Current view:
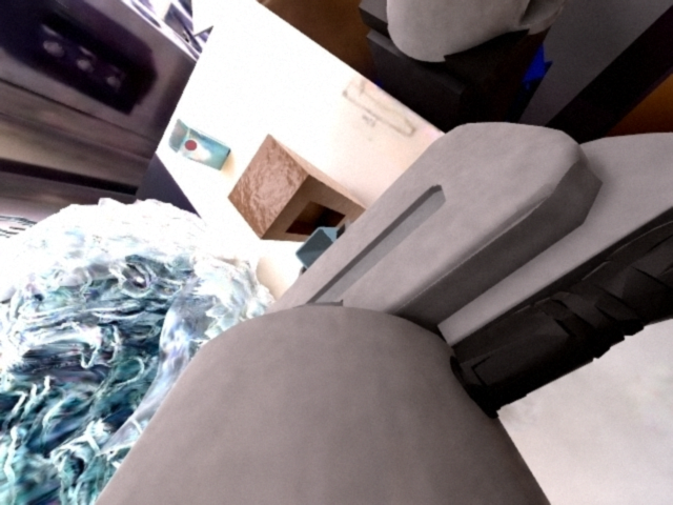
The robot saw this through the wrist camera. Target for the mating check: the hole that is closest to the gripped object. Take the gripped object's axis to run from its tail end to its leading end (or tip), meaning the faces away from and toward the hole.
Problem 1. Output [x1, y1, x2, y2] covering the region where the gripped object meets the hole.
[240, 170, 360, 290]
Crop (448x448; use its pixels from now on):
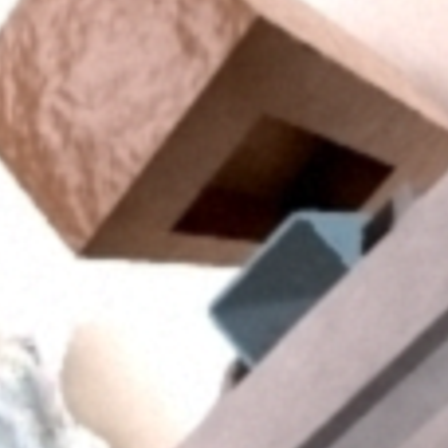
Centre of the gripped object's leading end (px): [320, 254]
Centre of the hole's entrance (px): [299, 194]
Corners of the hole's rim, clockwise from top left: [263, 112], [397, 166], [323, 250], [168, 232]
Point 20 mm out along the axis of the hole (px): [354, 254]
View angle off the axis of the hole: 65 degrees
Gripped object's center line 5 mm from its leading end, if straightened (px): [334, 269]
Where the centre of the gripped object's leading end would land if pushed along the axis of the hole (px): [283, 213]
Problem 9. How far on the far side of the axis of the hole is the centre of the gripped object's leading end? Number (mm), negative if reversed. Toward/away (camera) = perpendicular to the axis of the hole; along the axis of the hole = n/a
1.5
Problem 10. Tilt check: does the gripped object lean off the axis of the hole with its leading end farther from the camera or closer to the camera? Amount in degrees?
Closer, 6 degrees
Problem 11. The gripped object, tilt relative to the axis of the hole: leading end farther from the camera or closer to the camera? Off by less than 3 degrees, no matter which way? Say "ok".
Closer
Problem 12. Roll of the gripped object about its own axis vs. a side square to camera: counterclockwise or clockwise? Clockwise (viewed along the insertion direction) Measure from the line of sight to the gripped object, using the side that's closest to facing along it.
Counterclockwise
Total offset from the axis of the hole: 5.9 mm
